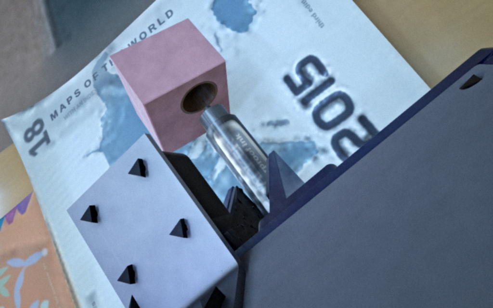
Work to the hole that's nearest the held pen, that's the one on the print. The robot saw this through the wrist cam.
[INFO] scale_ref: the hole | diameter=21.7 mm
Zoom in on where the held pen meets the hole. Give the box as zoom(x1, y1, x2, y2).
zoom(140, 40, 300, 200)
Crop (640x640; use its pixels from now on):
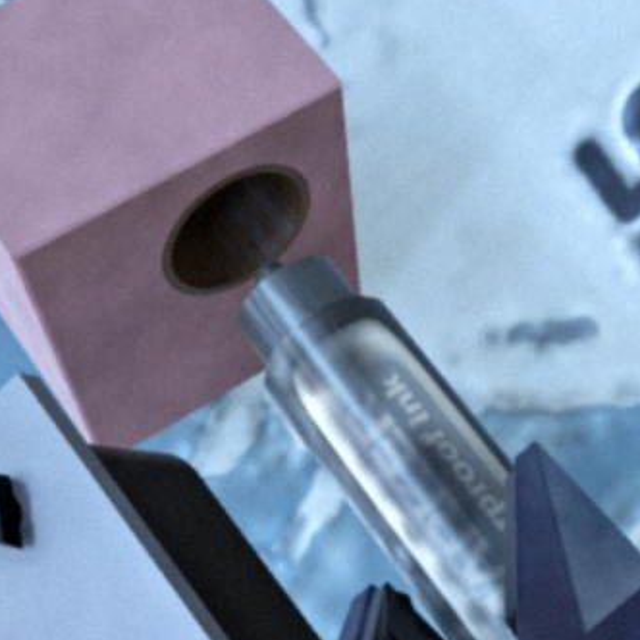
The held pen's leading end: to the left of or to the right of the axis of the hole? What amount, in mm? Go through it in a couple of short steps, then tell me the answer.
Leading end at [263, 265], hole at [237, 231]
Gap along the axis ≈ 7.0 mm
Pushed straight in, it lands at [237, 233]
Its miss has a component of 1.2 px left
Scale that way ≈ 7.0 px/mm
Offset = 1.2 / 7.0 = 0.2 mm
Answer: 0.2 mm left
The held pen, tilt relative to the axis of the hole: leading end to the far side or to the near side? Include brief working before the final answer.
Leading end at [263, 265]
50 mm back along its center line: [472, 537]
If it were straight, that would be at [470, 526]
The difference has a component of 11.1 px to the far side
At about 2.63 px/mm, that's 11.1 / 2.63 = 4.2 mm
Its back end leans asin(4.2 / 50) = 5° that way, so its leading end points to the near side
Answer: near side
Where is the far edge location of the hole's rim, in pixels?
[263, 264]
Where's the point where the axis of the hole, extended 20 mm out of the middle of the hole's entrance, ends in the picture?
[313, 327]
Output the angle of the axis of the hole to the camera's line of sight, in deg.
56
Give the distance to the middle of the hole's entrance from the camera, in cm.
21.7 cm
